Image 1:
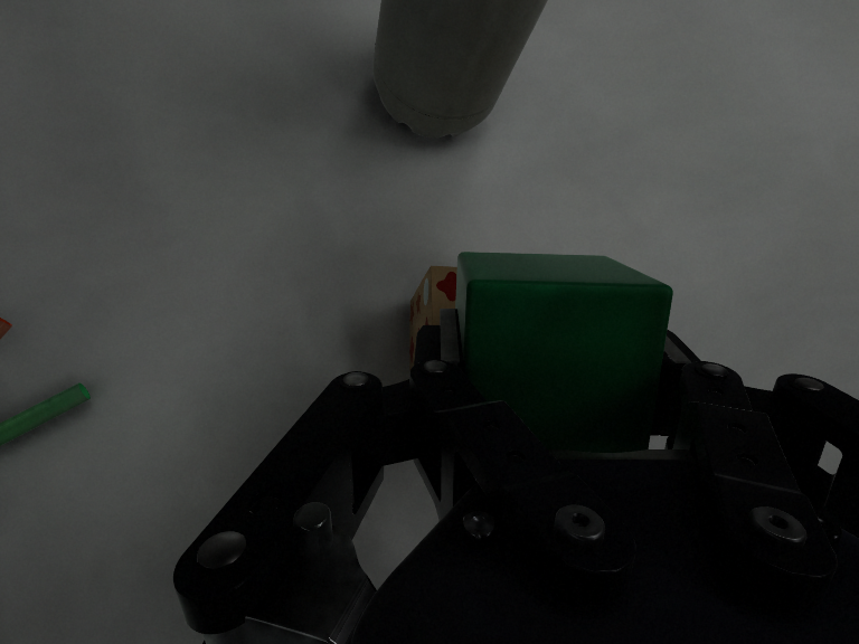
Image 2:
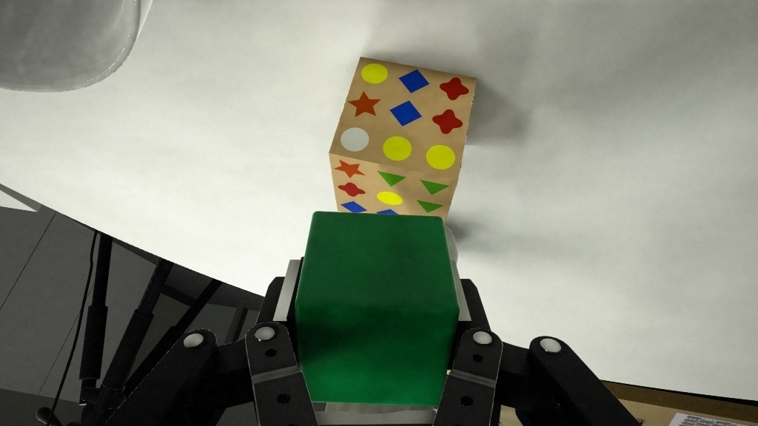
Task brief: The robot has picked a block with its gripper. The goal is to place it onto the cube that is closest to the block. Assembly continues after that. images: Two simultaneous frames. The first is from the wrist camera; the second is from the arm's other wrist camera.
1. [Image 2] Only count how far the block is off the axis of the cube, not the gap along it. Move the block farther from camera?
Yes

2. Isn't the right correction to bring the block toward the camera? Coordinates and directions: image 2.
No

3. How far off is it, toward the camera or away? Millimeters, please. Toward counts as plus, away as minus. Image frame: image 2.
+5.5 mm

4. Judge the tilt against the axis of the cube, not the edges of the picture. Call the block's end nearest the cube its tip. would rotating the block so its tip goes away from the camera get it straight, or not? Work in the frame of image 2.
no

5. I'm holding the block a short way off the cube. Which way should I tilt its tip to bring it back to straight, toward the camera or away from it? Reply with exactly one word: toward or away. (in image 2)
toward

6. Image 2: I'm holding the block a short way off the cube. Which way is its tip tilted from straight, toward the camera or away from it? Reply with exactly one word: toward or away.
away

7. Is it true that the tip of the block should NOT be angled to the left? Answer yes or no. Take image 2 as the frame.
yes

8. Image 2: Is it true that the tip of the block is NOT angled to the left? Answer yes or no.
no

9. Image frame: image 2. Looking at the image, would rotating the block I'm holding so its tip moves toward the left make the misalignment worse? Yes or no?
Yes
